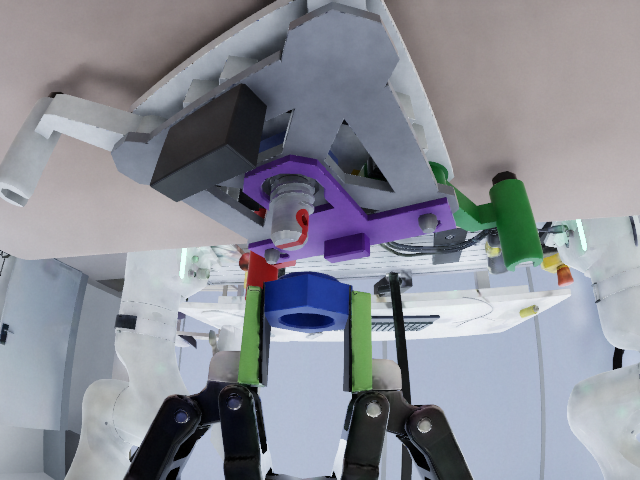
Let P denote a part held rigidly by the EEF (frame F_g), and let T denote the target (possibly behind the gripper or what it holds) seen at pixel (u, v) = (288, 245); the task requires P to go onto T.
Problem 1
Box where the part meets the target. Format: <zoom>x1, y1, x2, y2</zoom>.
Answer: <zoom>250, 190, 390, 330</zoom>
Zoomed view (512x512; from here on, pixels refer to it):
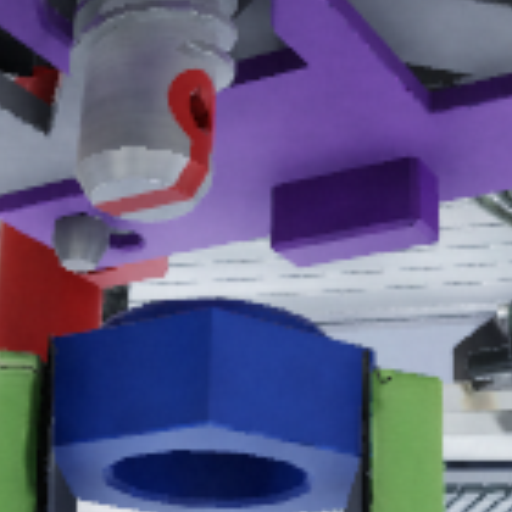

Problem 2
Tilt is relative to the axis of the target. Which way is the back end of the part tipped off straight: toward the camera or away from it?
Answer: The back end is tipped toward the camera.

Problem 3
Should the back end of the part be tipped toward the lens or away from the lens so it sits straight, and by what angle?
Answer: Away from the lens, 5°
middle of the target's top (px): (141, 201)
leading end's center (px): (213, 344)
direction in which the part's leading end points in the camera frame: [0.02, -0.87, 0.50]
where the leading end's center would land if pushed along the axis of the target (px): (218, 213)

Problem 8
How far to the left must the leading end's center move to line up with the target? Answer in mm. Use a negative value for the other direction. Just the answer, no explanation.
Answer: 9.0

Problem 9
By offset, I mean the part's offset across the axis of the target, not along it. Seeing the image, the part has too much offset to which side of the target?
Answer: The right

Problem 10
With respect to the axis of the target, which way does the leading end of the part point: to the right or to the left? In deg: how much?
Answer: 0°

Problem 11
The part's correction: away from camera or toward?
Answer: Toward the camera.

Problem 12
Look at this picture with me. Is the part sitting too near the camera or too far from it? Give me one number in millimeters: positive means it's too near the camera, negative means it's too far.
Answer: -2.1 mm

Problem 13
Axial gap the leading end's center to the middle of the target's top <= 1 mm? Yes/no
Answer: no
